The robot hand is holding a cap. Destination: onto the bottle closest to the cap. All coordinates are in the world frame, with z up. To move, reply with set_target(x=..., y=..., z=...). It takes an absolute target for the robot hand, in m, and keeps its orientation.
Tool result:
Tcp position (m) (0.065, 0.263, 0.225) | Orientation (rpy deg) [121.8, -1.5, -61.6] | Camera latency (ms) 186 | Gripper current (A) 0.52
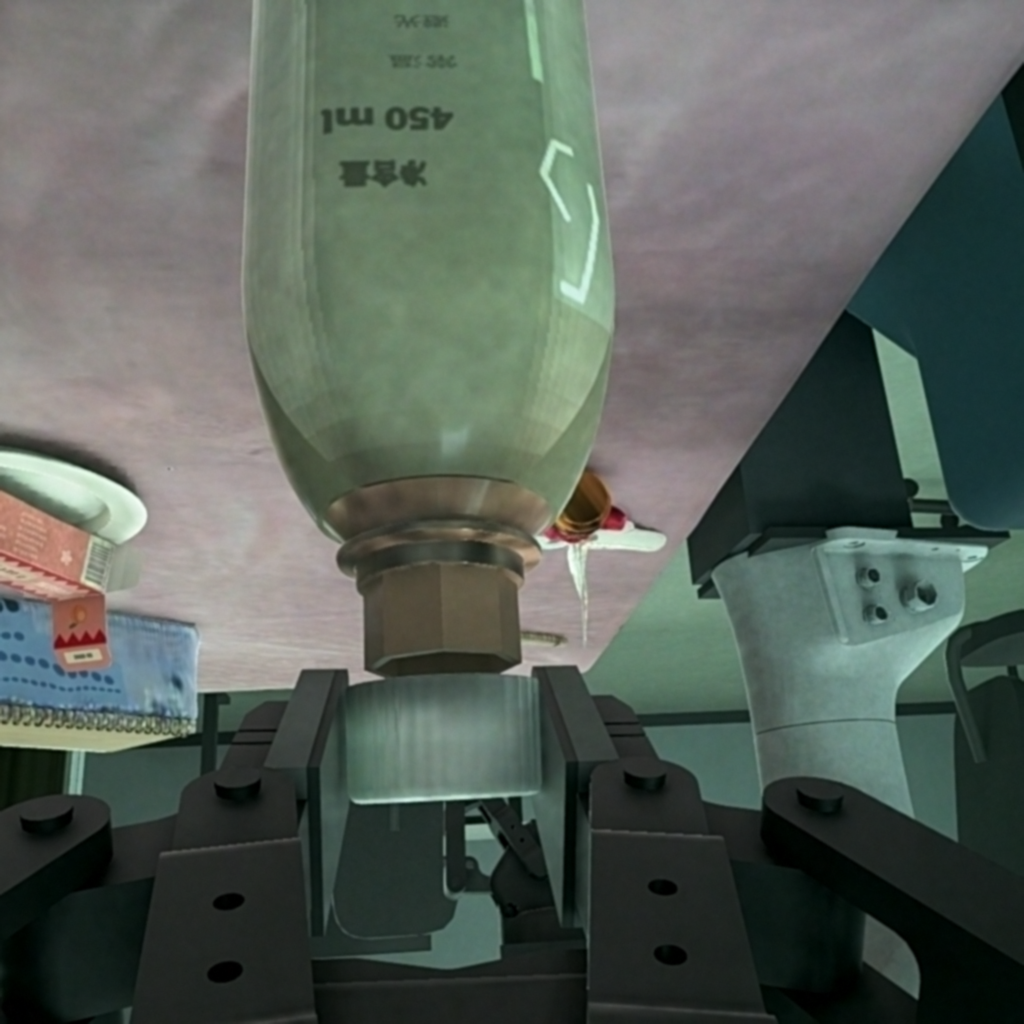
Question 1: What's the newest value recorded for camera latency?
186 ms
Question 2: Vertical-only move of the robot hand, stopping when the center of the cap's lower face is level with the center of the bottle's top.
set_target(x=0.065, y=0.263, z=0.222)
